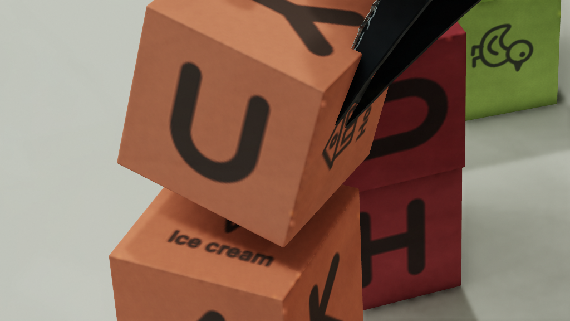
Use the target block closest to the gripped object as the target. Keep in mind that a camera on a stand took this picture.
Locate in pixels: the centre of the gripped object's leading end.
(245, 159)
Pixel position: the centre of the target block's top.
(235, 220)
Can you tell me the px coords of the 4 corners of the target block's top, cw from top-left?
(192, 148), (360, 187), (283, 300), (106, 255)
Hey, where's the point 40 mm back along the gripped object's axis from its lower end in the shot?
(275, 34)
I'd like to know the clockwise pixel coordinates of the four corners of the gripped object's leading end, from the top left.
(115, 163), (210, 77), (369, 154), (283, 249)
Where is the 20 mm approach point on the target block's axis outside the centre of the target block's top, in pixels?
(231, 158)
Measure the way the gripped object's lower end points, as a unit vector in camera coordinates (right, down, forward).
[-0.20, 0.77, 0.61]
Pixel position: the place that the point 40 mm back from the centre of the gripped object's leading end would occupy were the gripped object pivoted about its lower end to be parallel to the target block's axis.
(236, 29)
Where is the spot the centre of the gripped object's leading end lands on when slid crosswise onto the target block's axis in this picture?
(232, 179)
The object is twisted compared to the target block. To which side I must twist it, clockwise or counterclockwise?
Counterclockwise
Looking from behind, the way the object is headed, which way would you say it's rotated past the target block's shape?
Clockwise.
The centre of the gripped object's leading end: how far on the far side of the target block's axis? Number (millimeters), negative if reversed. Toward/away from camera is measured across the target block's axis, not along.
8.3
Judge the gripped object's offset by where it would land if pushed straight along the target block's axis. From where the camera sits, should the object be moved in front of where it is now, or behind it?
in front
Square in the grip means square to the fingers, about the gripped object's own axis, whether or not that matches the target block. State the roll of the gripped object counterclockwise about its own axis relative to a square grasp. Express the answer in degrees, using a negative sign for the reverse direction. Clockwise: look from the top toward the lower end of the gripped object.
0
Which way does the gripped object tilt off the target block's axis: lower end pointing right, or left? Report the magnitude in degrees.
left, 14 deg
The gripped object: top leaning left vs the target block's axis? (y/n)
no
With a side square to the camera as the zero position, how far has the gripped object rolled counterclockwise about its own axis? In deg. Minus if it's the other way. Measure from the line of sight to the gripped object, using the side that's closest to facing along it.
-21
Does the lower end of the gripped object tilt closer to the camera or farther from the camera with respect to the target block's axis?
farther
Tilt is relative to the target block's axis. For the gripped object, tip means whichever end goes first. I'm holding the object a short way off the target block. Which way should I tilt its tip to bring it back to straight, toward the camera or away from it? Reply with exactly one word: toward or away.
toward
